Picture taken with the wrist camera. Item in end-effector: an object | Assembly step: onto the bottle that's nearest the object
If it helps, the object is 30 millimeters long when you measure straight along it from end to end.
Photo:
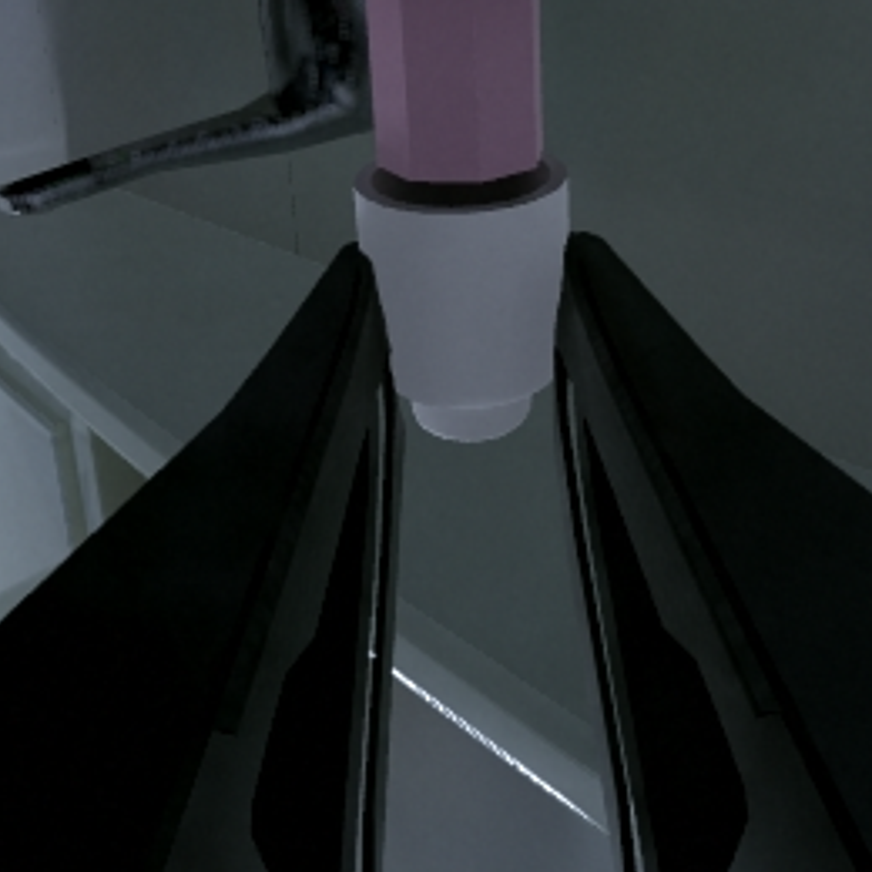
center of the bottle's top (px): (461, 158)
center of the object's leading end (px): (460, 173)
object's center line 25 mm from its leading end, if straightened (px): (470, 378)
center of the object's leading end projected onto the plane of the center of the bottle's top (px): (459, 158)
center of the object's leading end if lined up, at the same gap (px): (462, 173)

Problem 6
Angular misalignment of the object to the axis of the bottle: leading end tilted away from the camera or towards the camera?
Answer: towards

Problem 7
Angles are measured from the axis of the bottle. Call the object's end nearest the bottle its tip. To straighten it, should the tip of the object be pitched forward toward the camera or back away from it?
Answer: The tip should be pitched back away from the camera.

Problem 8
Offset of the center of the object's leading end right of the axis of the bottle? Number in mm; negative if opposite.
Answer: 0

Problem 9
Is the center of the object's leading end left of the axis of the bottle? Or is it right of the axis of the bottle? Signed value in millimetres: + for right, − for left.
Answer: 0
